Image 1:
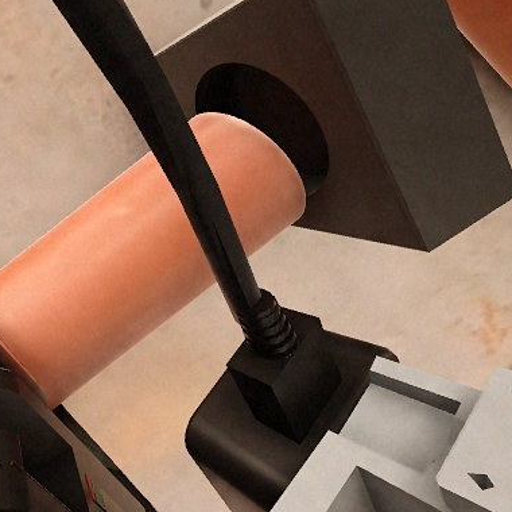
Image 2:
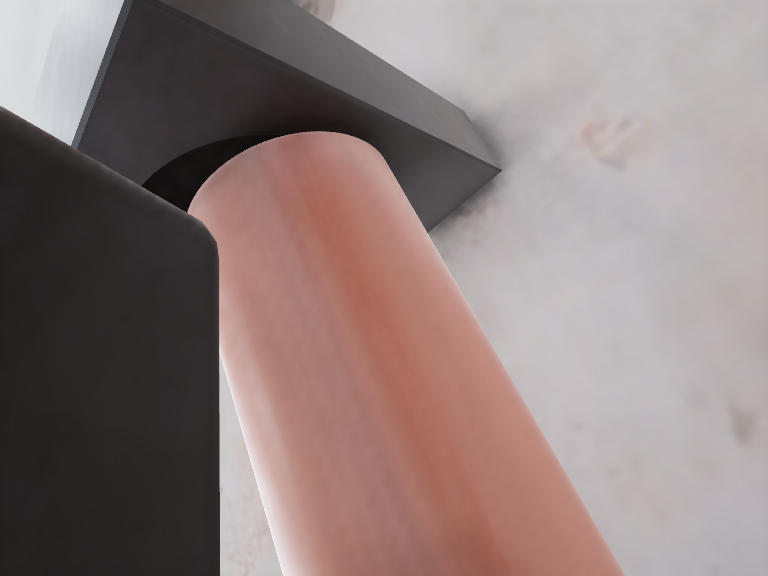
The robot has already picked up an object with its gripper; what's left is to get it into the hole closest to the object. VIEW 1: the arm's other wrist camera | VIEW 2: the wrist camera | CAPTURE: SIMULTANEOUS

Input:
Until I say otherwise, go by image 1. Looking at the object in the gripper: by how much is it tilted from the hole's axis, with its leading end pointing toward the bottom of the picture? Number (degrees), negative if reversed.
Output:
-4
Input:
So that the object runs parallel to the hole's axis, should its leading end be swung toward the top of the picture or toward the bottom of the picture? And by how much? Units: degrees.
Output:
down, 4 degrees
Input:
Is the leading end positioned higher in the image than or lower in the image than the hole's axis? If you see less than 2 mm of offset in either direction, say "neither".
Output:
lower
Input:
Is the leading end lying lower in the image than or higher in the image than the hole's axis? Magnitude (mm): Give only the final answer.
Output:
lower, 8.6 mm
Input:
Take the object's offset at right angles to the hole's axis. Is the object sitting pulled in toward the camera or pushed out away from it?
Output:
Pushed out away from the camera, 10.0 mm.
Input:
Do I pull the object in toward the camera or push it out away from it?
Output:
Pull it in toward the camera, 10.0 mm.
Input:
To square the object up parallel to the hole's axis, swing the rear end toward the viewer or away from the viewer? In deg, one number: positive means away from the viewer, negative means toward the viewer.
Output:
1
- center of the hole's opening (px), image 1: (251, 134)
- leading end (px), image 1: (238, 169)
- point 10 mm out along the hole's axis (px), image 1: (230, 149)
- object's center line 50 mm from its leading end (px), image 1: (143, 244)
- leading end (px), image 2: (296, 214)
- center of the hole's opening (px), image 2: (248, 216)
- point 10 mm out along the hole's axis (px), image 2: (258, 244)
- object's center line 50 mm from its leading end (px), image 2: (365, 377)
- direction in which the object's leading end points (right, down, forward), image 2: [-0.40, -0.82, 0.41]
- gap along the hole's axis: 7.2 mm
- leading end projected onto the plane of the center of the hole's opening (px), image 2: (287, 194)
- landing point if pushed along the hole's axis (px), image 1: (253, 159)
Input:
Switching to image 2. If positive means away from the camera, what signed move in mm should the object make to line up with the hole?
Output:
+4.1 mm
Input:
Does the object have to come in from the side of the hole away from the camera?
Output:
No
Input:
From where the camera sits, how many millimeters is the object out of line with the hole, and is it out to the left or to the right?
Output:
12.5 mm, to the right
